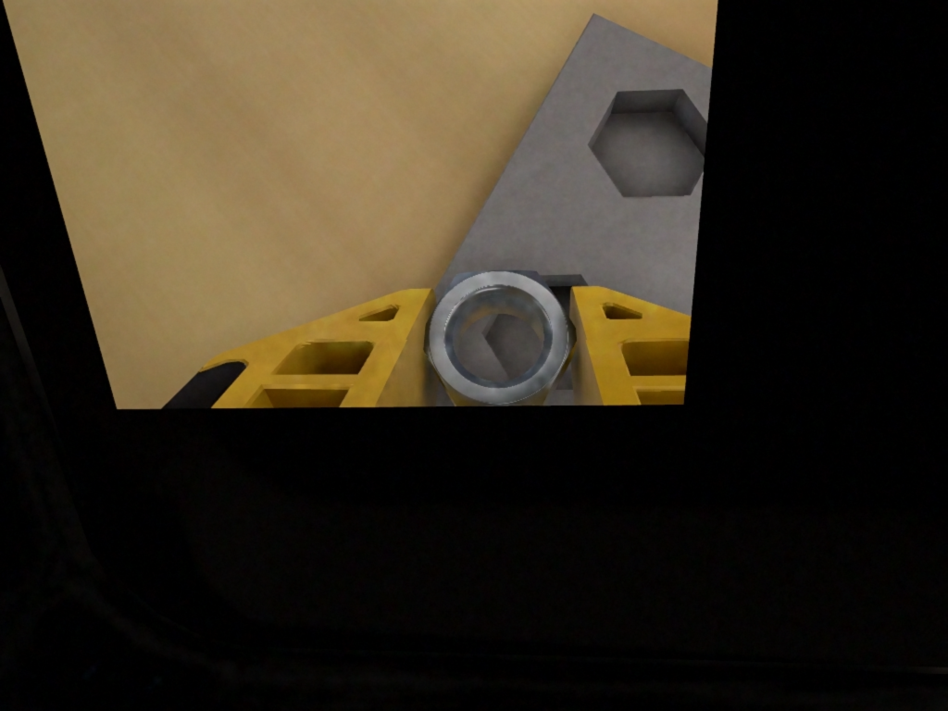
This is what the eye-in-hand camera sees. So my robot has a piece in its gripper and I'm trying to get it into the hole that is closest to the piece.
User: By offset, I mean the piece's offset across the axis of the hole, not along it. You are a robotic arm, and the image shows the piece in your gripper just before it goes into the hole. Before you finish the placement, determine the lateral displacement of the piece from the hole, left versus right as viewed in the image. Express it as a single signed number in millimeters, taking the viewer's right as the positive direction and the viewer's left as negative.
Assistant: -9.8 mm

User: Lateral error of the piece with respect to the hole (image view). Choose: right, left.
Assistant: Left

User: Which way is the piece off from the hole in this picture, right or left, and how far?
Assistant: Left, 9.8 mm

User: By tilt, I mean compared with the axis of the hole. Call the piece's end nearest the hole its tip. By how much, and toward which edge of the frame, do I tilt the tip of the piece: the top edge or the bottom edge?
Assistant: 8° toward the top edge

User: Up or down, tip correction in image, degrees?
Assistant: Up 8°

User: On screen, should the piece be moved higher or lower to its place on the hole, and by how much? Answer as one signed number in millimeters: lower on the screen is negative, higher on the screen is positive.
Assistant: +7.8 mm
